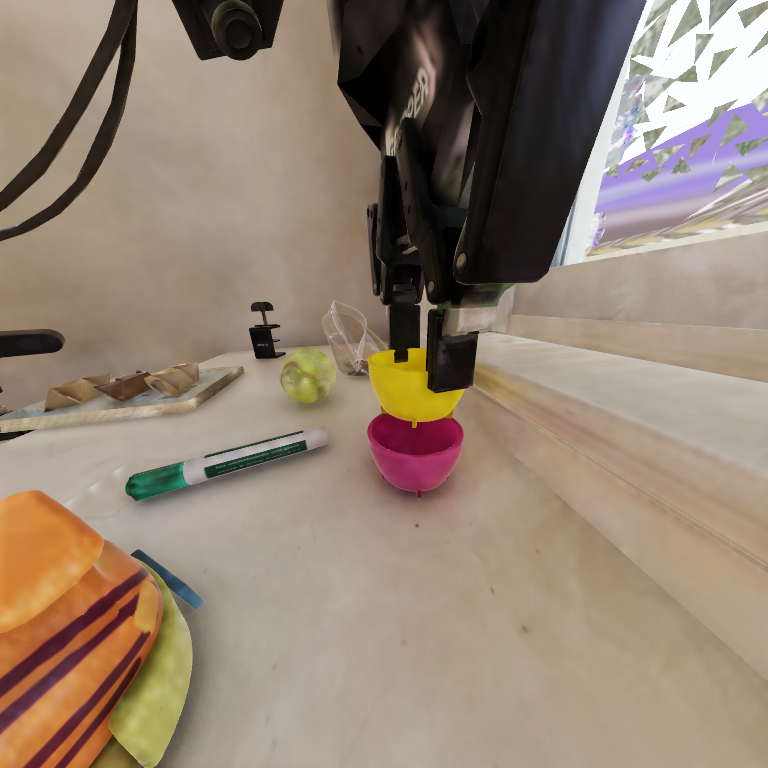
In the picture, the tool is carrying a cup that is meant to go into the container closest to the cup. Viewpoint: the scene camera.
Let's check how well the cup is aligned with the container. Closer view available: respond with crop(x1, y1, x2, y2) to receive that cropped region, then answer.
crop(320, 320, 510, 510)
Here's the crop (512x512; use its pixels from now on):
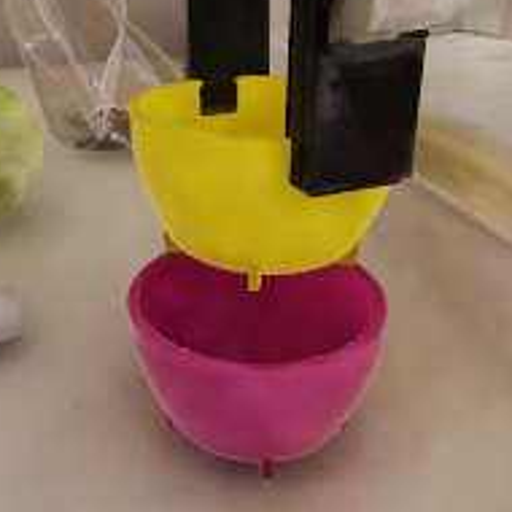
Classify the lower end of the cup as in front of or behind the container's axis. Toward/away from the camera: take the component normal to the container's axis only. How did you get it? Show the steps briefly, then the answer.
Leading end at (259, 243), container at (253, 288)
Gap along the axis ≈ 8.9 mm
Pushed straight in, it lands at (259, 277)
Its miss has a component of 12.0 px away from the viewer
Scale that way ≈ 2.16 px/mm
Offset = 12.0 / 2.16 = 5.6 mm
So: Behind
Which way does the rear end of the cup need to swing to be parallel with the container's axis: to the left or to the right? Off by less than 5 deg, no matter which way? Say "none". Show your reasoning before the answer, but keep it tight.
Leading end at (259, 243)
30 mm back along its center line: (264, 120)
If it were straight, that would be at (260, 120)
The difference has a component of 3.6 px to the right
At about 4.62 px/mm, that's 3.6 / 4.62 = 0.8 mm
Its rear end leans asin(0.8 / 30) = 2° that way, so its leading end points to the left
So: none
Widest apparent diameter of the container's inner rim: 239 px
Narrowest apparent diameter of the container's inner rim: 125 px
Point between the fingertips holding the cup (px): (273, 155)
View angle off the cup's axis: 64 deg
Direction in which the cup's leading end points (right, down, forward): [0.01, 0.94, 0.34]
